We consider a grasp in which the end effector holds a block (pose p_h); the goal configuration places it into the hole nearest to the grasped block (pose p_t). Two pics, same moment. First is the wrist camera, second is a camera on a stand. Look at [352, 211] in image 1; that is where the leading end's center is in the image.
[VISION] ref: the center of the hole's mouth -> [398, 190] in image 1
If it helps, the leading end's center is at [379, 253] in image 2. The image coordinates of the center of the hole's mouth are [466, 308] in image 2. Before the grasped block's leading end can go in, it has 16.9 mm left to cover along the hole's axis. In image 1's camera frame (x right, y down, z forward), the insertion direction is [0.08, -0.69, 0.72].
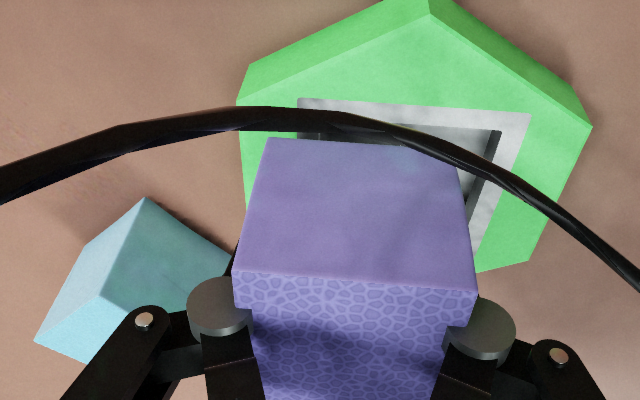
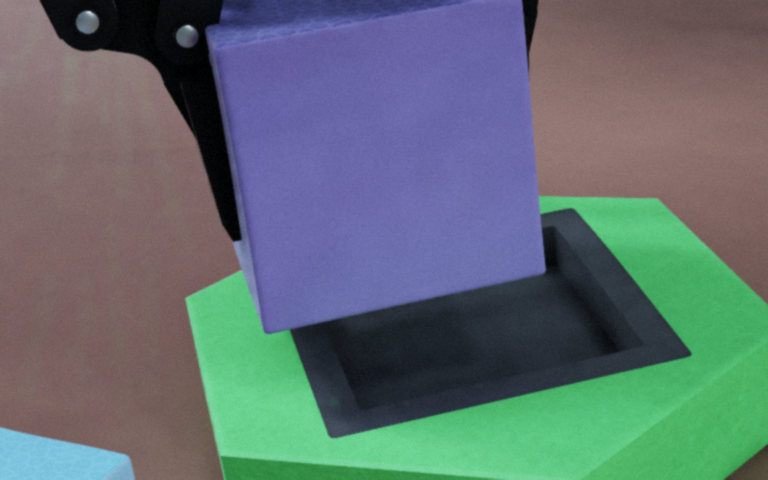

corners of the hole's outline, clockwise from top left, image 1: [319, 117], [502, 130], [462, 250], [314, 238]
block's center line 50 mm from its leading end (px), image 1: [346, 323]
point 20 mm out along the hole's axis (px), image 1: [399, 227]
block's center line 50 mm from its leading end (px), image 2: [348, 35]
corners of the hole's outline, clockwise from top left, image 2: [305, 278], [553, 225], [652, 344], [359, 411]
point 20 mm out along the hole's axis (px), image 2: [458, 230]
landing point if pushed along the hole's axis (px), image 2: [388, 318]
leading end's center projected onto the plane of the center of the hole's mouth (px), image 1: [353, 180]
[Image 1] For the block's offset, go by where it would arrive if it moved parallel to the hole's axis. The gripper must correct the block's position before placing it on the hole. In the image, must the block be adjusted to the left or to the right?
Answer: To the right
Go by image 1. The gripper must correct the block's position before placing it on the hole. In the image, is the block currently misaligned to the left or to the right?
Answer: To the left
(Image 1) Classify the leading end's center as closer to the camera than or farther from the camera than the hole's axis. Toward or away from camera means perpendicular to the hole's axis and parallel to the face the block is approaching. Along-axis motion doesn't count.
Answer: closer
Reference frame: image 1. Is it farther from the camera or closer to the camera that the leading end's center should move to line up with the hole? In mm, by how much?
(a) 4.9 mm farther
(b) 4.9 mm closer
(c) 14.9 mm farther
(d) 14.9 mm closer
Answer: a
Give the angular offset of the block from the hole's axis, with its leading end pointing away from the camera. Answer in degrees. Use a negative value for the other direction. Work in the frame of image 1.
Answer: 3.9
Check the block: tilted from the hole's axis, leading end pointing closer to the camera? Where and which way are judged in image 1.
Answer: no
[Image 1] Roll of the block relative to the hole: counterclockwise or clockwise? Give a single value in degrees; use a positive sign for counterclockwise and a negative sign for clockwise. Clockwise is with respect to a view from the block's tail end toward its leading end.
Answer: 0.0
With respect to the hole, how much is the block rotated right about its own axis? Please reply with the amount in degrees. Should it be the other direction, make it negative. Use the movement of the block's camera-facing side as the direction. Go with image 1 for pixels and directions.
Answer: 0.0
